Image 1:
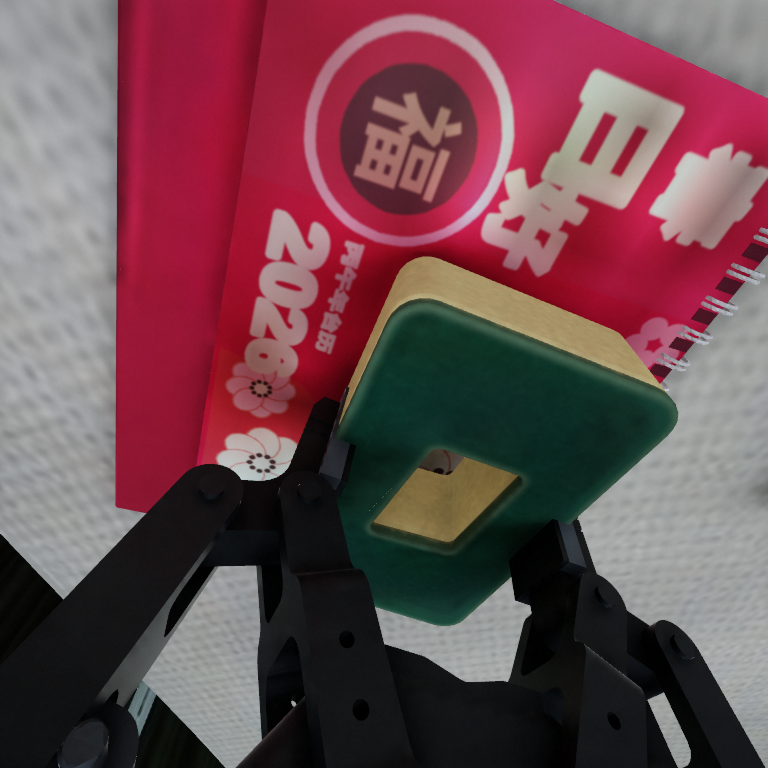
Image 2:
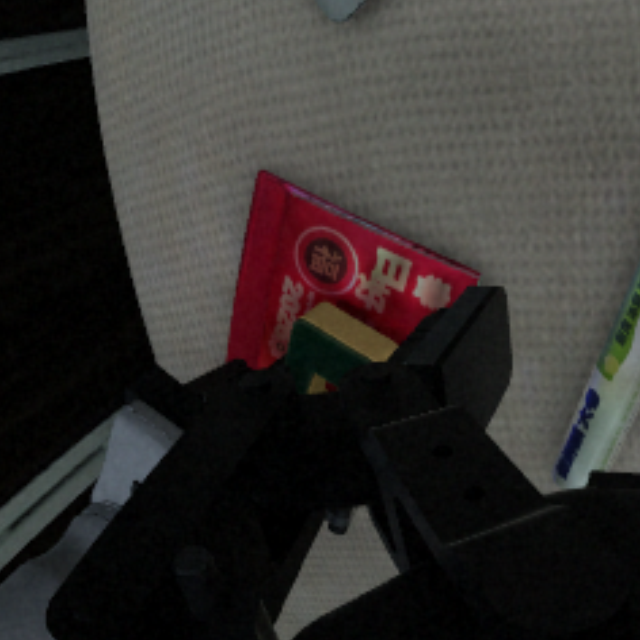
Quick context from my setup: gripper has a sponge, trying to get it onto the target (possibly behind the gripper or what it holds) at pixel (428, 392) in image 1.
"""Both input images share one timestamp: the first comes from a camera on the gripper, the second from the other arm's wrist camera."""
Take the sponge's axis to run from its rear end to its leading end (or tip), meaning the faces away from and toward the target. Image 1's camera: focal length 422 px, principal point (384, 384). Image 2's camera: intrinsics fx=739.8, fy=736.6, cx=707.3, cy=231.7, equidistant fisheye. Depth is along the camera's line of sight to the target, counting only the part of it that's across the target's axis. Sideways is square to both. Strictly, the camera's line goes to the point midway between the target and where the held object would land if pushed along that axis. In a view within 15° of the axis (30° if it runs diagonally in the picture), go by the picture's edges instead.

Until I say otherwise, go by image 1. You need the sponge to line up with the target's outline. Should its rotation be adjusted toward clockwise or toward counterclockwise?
It should be adjusted toward counterclockwise.
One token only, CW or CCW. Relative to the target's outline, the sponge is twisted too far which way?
CW
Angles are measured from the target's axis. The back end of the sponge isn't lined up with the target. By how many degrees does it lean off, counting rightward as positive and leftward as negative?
-6°
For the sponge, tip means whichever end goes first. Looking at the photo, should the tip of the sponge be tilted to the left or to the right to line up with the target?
To the left.
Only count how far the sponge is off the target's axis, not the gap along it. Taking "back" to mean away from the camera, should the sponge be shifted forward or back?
forward
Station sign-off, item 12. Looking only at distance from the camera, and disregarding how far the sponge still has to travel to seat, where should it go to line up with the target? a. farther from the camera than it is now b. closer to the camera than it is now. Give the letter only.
b
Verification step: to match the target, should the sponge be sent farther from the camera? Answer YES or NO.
NO
